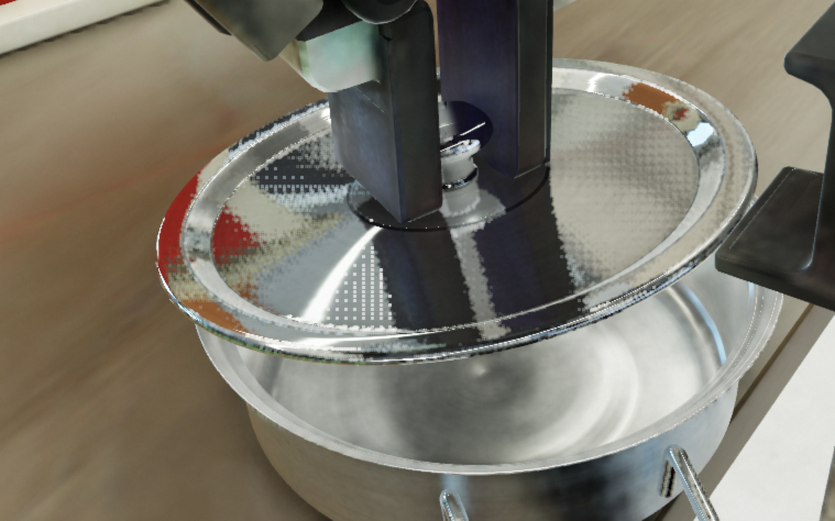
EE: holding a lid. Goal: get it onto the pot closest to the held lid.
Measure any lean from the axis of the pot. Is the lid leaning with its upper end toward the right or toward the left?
Its upper end is leaning toward the left.
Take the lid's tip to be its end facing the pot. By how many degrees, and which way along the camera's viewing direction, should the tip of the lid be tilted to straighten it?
8° away from the camera
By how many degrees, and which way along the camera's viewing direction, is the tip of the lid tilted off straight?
8° toward the camera
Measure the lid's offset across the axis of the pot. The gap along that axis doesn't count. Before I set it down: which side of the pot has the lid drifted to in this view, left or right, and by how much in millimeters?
Left, 4.8 millimeters
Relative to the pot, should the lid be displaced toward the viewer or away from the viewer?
Toward the viewer
